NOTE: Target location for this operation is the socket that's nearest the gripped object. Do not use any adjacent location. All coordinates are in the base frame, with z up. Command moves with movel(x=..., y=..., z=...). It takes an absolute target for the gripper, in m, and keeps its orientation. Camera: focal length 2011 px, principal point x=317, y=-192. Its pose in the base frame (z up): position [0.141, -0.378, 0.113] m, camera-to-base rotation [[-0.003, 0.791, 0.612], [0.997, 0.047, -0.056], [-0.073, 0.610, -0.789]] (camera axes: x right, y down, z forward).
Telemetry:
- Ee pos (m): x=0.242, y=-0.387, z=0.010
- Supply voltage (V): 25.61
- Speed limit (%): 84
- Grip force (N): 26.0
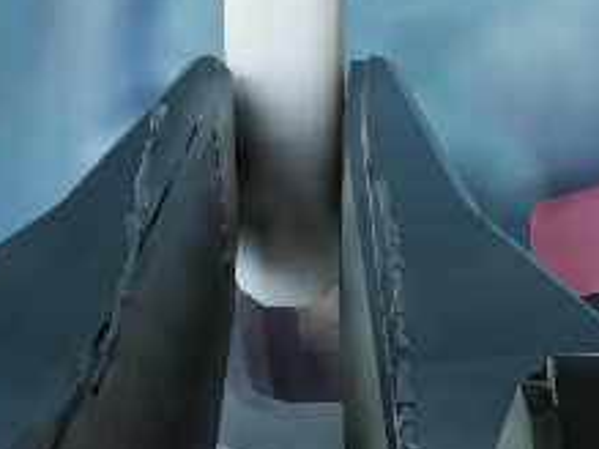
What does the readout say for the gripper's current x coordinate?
0.242
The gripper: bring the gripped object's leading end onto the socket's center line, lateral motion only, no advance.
movel(x=0.242, y=-0.384, z=0.013)
